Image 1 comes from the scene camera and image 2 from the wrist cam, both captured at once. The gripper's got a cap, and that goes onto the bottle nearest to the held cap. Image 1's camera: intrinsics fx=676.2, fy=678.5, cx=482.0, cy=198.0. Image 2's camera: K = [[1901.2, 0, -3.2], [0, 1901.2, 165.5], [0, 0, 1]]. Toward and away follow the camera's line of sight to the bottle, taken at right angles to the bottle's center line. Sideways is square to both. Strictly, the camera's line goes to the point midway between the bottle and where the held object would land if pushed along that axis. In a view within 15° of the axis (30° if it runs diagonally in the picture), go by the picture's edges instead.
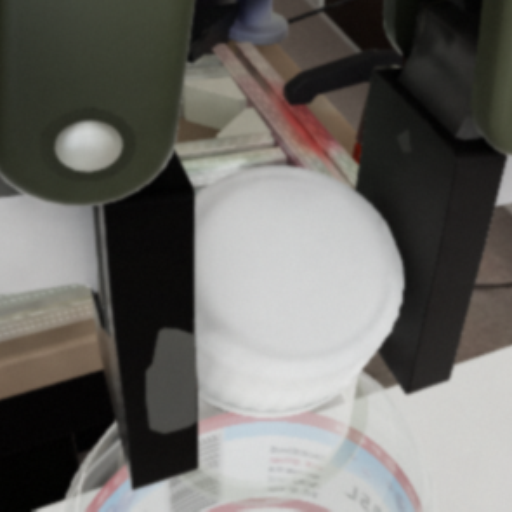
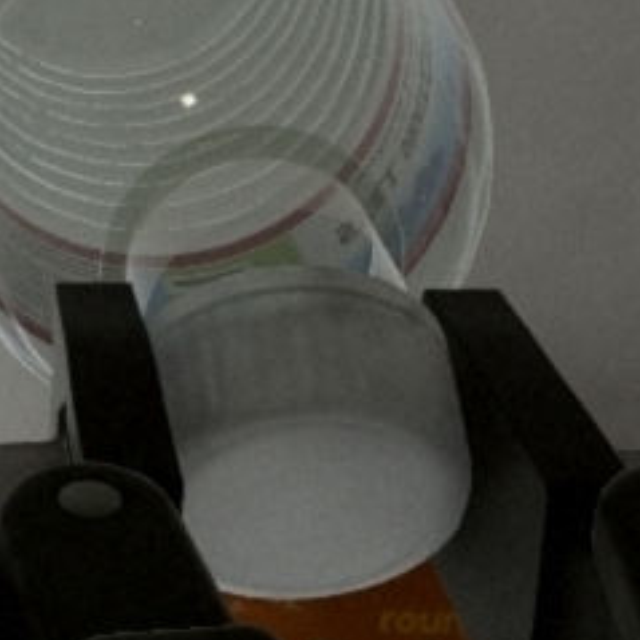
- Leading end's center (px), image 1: (272, 308)
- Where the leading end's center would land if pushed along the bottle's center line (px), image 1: (266, 409)

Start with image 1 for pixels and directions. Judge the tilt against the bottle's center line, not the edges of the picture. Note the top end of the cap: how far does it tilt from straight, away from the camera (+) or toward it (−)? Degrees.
-23°
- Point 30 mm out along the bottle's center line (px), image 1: (278, 251)
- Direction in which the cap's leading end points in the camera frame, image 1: [-0.41, 0.50, 0.76]
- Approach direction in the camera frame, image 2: [-0.02, -0.35, 0.94]
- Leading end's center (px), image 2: (283, 374)
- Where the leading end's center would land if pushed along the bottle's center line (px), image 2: (248, 278)

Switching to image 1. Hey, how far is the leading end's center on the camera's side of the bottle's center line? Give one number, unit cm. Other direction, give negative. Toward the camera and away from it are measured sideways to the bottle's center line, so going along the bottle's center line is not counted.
0.05
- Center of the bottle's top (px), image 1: (268, 406)
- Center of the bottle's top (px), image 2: (253, 274)
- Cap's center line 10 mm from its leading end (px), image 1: (286, 276)

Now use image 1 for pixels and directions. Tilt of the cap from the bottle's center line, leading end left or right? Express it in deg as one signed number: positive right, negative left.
-8

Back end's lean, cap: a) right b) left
a

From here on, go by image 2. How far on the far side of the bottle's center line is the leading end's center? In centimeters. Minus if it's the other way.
0.02

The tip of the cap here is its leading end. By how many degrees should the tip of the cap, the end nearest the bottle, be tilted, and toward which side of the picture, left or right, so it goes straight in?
10° to the left

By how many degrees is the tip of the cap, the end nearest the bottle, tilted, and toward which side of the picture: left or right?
10° to the right
